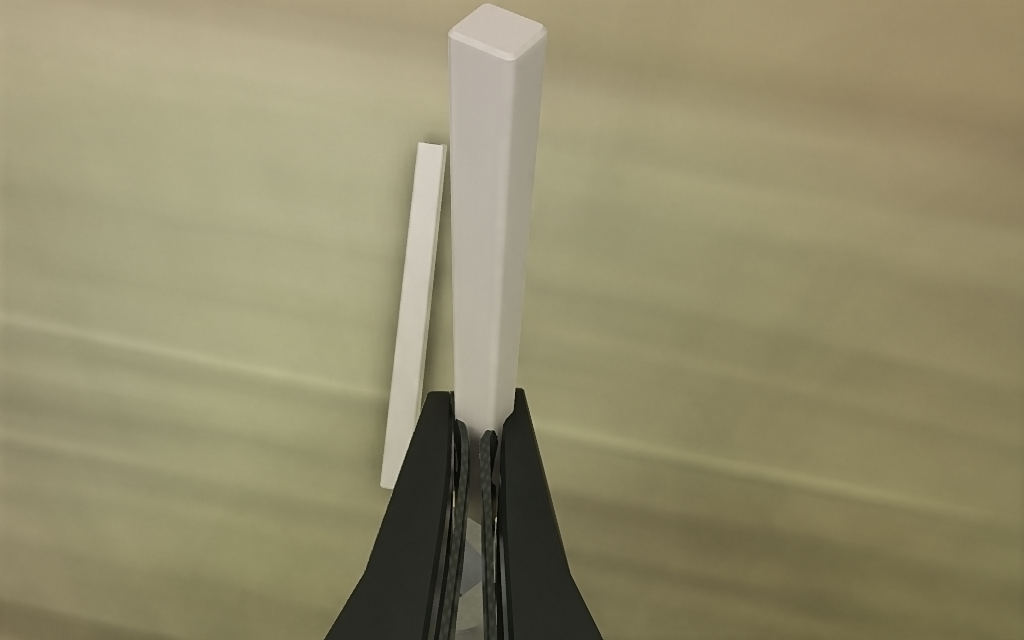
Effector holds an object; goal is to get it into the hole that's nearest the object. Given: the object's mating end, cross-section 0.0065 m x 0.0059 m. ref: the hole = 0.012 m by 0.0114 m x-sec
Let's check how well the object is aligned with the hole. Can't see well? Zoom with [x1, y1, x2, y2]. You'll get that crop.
[360, 330, 660, 630]
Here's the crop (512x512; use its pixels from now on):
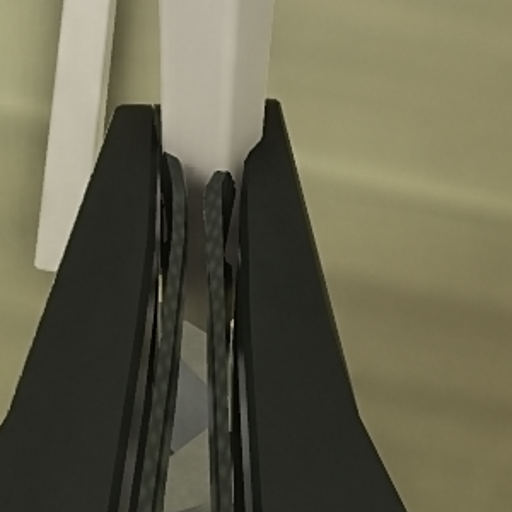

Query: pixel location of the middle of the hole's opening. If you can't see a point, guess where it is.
[154, 402]

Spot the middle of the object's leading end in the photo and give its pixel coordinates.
[206, 302]

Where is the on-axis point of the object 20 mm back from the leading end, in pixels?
[210, 180]

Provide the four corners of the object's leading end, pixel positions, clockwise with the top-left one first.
[195, 264], [250, 297], [217, 341], [161, 307]

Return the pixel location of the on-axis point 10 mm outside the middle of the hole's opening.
[154, 352]

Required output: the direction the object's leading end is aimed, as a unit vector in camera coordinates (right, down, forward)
[-0.04, 0.66, 0.75]

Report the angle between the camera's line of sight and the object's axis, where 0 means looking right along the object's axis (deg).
30

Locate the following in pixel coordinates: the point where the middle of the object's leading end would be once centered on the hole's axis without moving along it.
[155, 246]

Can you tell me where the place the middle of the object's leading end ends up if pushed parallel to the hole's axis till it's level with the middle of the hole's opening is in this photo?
[198, 455]

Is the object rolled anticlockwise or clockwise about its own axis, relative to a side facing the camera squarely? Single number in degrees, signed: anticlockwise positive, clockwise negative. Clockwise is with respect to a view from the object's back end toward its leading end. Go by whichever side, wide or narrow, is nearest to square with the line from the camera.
-32

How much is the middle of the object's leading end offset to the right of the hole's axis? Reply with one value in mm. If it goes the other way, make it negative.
5

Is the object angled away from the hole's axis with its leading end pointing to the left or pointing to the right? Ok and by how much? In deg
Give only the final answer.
0°

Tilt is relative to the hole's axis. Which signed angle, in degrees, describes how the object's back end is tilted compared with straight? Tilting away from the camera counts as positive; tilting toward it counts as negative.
-3°

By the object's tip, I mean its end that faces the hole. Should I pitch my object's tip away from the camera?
No.

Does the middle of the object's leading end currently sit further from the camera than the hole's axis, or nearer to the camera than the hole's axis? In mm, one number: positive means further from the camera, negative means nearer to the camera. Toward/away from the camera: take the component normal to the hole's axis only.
-6

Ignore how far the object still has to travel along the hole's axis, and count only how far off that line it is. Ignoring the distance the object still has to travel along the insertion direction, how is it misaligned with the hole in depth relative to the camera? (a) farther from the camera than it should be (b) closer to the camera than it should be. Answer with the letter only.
b

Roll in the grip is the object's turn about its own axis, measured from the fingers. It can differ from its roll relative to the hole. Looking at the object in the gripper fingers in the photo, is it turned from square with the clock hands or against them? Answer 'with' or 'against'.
with

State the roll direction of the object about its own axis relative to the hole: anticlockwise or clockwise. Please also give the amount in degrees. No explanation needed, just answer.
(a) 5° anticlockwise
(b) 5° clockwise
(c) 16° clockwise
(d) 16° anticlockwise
d

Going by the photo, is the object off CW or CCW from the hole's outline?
It's off 16° CCW.
